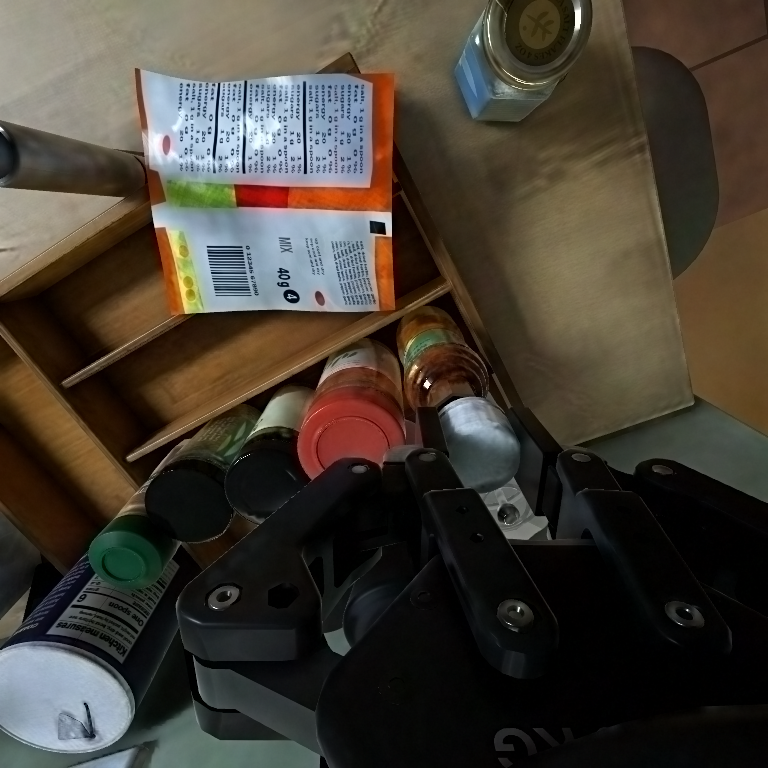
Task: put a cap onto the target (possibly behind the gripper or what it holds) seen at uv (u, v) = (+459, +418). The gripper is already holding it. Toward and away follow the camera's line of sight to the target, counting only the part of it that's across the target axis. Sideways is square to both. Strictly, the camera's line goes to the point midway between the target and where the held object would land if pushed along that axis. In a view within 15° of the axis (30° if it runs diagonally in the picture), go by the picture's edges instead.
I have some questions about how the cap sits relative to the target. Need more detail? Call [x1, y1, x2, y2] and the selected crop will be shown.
[370, 380, 550, 560]
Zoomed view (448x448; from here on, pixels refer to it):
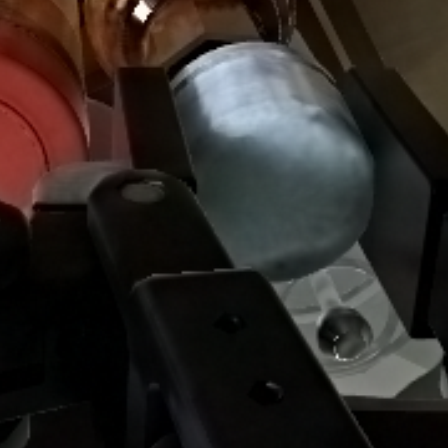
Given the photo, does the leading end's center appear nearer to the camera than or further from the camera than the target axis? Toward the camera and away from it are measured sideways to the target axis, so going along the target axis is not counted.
Nearer
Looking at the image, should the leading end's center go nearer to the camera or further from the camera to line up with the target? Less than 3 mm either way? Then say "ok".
Further
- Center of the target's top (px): (222, 95)
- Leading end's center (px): (249, 133)
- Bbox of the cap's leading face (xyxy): [150, 40, 347, 220]
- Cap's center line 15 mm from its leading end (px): (268, 179)
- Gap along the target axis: 25.0 mm
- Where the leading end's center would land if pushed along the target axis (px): (222, 68)
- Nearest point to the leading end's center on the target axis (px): (248, 162)
